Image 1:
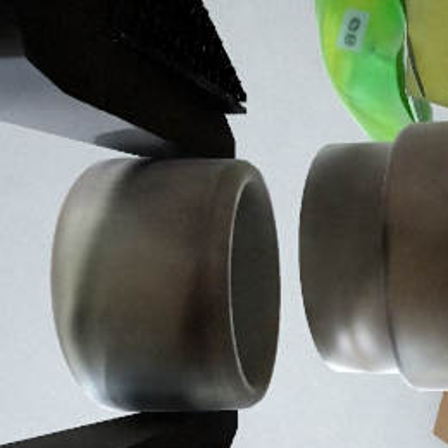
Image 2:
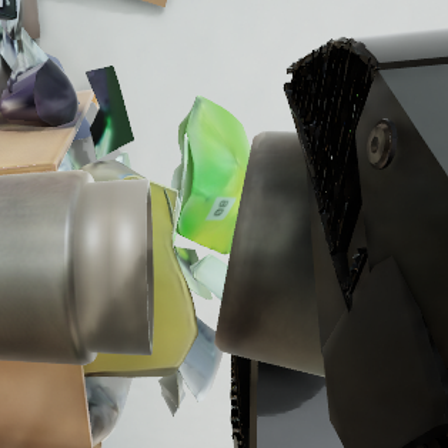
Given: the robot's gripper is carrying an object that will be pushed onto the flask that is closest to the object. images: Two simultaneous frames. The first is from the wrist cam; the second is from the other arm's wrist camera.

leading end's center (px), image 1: (258, 285)
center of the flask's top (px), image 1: (340, 259)
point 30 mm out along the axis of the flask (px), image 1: (224, 261)
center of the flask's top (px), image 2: (150, 268)
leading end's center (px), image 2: (233, 243)
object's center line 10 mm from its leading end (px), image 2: (272, 248)
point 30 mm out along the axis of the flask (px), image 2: (258, 267)
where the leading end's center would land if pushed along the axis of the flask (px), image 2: (150, 245)
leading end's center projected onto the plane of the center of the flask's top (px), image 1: (347, 284)
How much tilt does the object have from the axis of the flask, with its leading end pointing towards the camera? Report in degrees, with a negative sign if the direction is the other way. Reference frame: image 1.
-13.4
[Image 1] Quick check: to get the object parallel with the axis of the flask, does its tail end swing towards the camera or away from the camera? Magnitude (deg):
13.4 deg away
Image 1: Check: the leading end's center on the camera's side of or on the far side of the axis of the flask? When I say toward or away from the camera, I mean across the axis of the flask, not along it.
far side
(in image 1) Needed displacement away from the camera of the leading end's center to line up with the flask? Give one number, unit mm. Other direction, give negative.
-4
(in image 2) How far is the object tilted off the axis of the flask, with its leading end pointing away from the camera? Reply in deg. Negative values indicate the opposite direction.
+8.2
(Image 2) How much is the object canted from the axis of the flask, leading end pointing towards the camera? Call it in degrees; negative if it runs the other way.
-8.2
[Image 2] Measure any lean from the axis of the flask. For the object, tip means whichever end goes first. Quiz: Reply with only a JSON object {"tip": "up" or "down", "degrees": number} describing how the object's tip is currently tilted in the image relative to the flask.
{"tip": "up", "degrees": 10.7}
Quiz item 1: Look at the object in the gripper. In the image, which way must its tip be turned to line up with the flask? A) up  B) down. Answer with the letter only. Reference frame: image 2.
B
